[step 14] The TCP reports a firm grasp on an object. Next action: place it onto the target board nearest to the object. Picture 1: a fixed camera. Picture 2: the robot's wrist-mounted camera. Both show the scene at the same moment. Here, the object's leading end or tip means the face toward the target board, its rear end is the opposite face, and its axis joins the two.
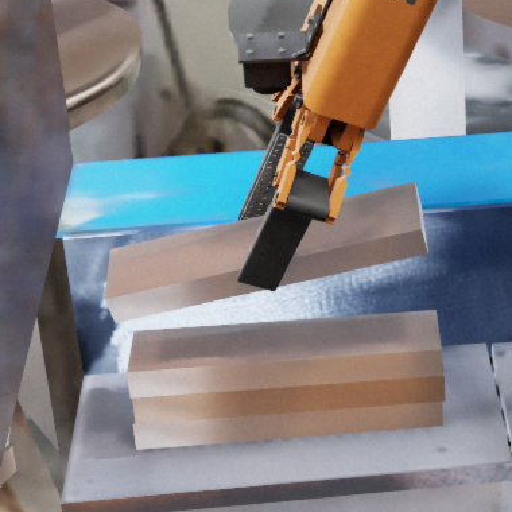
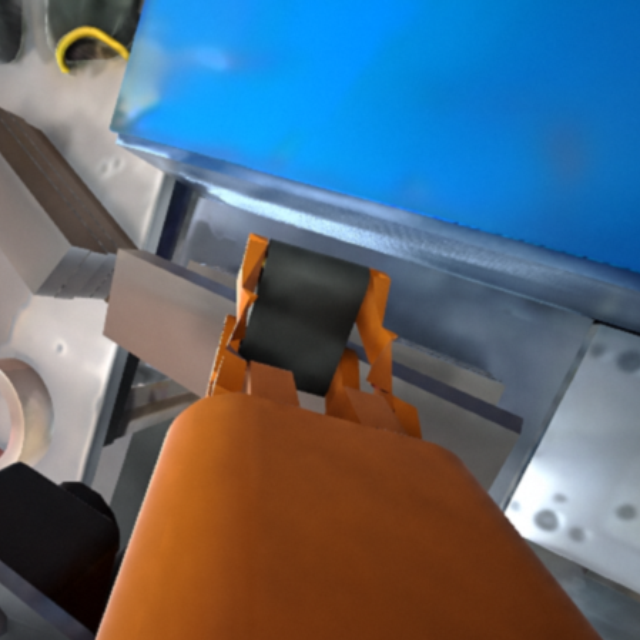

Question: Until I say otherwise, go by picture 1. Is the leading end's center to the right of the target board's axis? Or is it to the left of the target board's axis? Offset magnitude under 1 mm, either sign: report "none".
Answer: left
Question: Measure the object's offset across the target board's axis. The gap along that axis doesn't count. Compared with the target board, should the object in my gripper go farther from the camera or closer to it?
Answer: It should go farther from the camera.
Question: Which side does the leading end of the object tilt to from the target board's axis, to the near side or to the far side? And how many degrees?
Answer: far side, 9°
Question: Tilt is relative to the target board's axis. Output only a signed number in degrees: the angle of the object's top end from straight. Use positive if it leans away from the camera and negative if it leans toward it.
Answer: -9
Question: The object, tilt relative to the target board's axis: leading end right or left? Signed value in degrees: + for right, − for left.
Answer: 11
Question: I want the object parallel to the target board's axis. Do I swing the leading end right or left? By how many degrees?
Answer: left, 11°
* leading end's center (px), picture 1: (271, 263)
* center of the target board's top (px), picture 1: (285, 340)
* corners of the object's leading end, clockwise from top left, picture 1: (119, 272), (421, 205), (428, 253), (115, 323)
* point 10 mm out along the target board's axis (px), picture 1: (284, 325)
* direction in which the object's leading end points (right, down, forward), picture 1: [0.17, 0.79, 0.59]
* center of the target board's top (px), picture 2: (310, 354)
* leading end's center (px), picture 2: (272, 363)
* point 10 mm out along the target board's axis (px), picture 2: (306, 355)
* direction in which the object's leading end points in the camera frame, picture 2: [0.58, -0.12, 0.81]
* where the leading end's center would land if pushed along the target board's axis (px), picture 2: (301, 355)
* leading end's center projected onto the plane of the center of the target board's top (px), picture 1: (278, 342)
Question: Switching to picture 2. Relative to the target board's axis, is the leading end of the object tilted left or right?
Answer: right
